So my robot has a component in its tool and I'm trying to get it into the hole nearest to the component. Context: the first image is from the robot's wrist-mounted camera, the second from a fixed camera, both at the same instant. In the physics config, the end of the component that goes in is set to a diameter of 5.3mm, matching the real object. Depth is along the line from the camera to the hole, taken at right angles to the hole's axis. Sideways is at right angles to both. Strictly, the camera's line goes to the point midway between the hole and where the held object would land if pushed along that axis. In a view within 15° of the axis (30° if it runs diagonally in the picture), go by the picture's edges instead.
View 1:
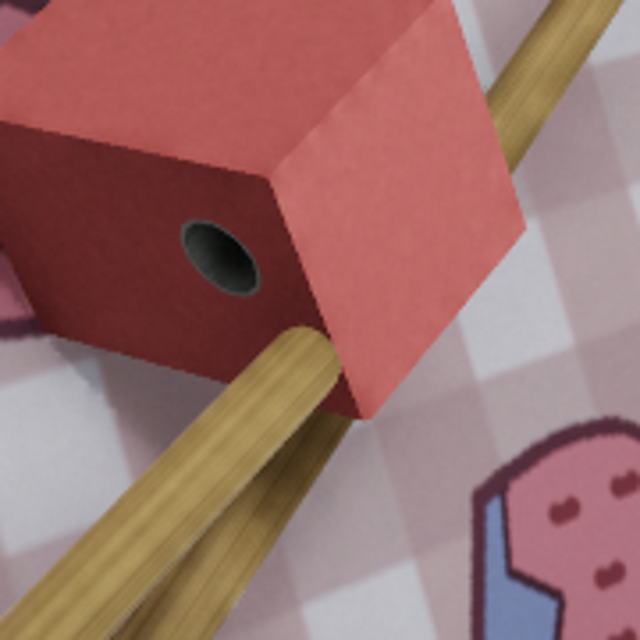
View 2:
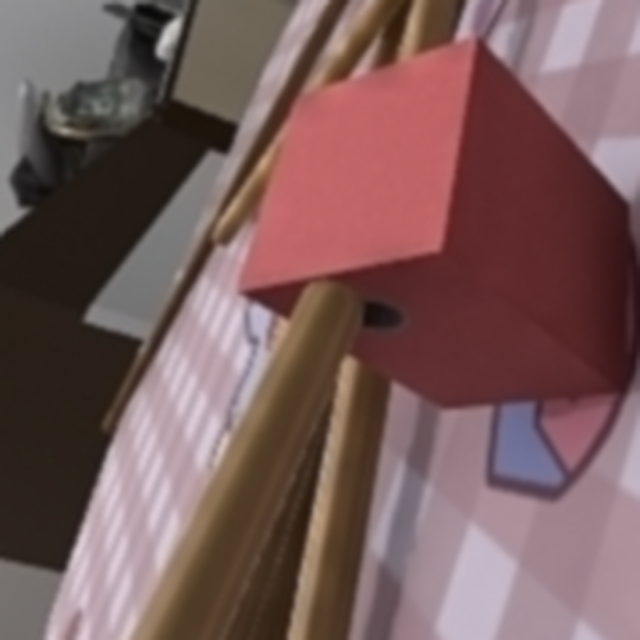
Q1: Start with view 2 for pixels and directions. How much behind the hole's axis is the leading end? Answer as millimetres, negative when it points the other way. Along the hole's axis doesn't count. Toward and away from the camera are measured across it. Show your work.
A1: View 2: leading end at [339, 291], hole at [370, 315]
View 1: leading end at [315, 351], hole at [220, 258]
Let g be the gap along the axis, d the offset away from view 2's camera, and s the offset to the right in view 2
s ≈ -3.1 mm
In view 2 it looks -1.4 mm out along the axis: 0.93 g + 0.37 d + 0.01 s = -1.4
In view 1 it looks 9.3 mm across the axis (right is positive): -1.0 d + 0.06 s = 9.3
Solving: g = 2.3 mm, d = -9.5 mm
Answer: -9.5
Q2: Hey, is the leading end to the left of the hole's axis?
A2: Yes
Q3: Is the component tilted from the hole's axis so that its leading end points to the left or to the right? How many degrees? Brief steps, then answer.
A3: Leading end at [339, 291]
20 mm back along its center line: [217, 552]
If it were straight, that would be at [274, 566]
The difference has a component of 59.5 px to the left
At about 15.1 px/mm, that's 59.5 / 15.1 = 3.9 mm
Its back end leans asin(3.9 / 20) = 11° that way, so its leading end points to the right
Answer: 11° right
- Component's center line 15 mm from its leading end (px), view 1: [196, 478]
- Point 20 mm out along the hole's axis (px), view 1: [40, 450]
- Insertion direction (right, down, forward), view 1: [0.54, -0.56, 0.63]
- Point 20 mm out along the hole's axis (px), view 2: [320, 556]
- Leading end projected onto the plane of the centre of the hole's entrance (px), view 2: [345, 265]
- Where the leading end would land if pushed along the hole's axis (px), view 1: [334, 329]
